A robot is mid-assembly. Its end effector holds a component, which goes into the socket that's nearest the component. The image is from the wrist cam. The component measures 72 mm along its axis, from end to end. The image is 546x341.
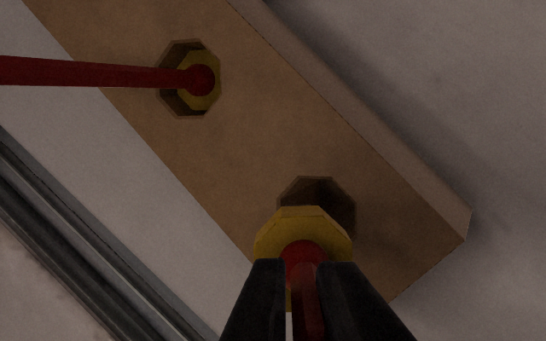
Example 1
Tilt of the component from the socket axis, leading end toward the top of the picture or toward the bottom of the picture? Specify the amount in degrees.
Down, 3 deg
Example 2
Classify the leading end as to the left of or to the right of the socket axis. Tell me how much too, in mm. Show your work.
Leading end at (298, 233), socket at (315, 217)
Gap along the axis ≈ 18.6 mm
Pushed straight in, it lands at (320, 218)
Its miss has a component of 5.4 px to the right
Scale that way ≈ 3.12 px/mm
Offset = 5.4 / 3.12 = 1.7 mm
=> Right, 1.7 mm
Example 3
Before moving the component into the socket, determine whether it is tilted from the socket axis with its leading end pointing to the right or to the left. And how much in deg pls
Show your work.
Leading end at (298, 233)
50 mm back along its center line: (308, 297)
If it were straight, that would be at (200, 301)
The difference has a component of 99.7 px to the right
At about 5.12 px/mm, that's 99.7 / 5.12 = 19.5 mm
Its tail end leans asin(19.5 / 50) = 23° that way, so its leading end points to the left
=> Left, 23 deg
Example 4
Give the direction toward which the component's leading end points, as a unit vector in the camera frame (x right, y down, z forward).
[0.02, -0.10, 1.00]
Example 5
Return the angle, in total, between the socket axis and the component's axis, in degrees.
23 deg
